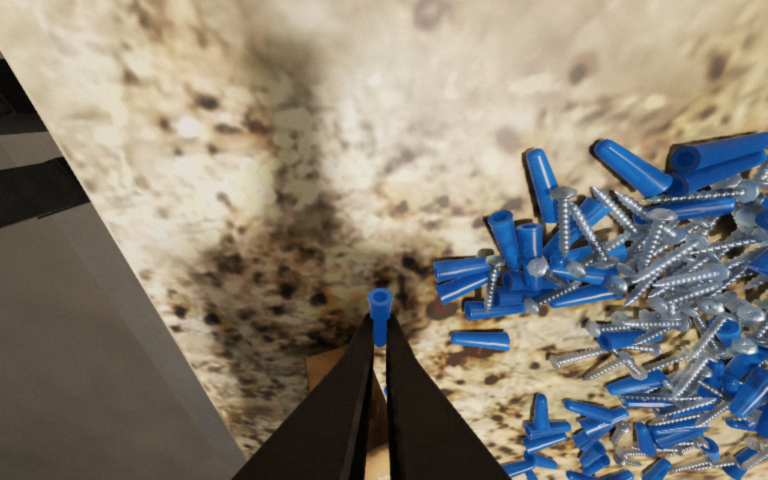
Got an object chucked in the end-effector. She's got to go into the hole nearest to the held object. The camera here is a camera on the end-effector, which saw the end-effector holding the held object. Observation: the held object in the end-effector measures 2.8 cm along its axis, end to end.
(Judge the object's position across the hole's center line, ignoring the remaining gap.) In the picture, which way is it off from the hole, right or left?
right
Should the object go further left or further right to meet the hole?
left
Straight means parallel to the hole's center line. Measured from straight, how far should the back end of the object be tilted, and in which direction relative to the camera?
5°, away from the camera
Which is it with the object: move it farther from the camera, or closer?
Move it closer to the camera, 14.5 mm.
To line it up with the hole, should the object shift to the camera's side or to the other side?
the camera's side
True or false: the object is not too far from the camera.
False
